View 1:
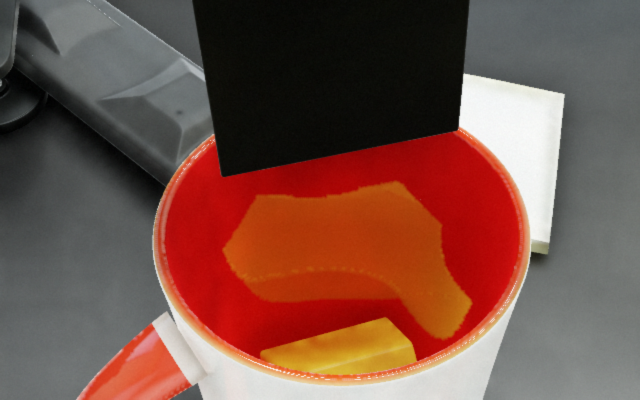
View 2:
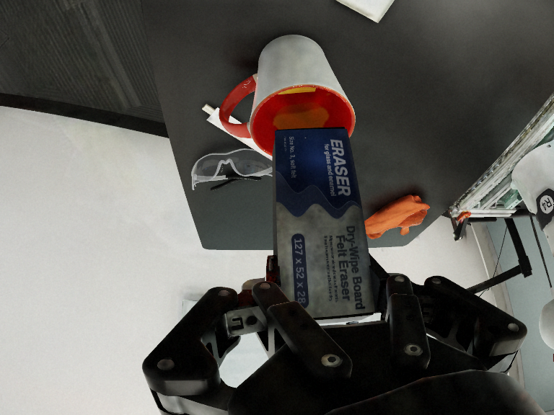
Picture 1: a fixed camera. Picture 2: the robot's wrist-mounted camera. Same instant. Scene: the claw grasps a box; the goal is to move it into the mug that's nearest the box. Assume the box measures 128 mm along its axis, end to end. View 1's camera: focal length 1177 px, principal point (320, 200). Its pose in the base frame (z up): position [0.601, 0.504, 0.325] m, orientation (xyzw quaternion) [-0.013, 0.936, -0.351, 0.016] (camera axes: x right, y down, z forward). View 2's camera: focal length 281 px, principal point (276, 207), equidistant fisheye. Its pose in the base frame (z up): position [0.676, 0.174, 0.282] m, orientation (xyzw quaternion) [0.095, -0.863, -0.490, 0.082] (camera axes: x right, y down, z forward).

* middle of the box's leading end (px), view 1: (326, 110)
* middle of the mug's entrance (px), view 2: (303, 128)
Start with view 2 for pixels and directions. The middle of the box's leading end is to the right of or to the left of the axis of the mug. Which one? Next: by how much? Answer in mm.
2 mm right
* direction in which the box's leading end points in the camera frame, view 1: [0.01, 0.63, 0.77]
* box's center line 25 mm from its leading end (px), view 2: (311, 167)
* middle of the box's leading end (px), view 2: (307, 140)
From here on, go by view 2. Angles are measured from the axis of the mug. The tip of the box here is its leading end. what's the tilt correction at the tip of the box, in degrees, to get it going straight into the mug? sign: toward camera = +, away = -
-2°
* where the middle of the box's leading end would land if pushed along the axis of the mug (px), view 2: (303, 117)
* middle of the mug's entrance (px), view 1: (341, 223)
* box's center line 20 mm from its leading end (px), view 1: (325, 45)
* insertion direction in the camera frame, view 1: [0.02, 0.66, 0.75]
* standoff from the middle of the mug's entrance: 26 mm
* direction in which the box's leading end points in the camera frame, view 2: [-0.05, -0.88, 0.48]
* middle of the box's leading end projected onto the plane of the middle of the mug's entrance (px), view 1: (327, 187)
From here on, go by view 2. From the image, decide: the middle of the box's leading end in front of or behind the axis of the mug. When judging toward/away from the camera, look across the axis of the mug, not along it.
in front
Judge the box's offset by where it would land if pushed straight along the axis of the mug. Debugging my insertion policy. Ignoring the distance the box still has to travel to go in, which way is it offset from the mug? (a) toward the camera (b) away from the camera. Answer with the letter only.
a
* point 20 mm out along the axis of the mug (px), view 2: (305, 145)
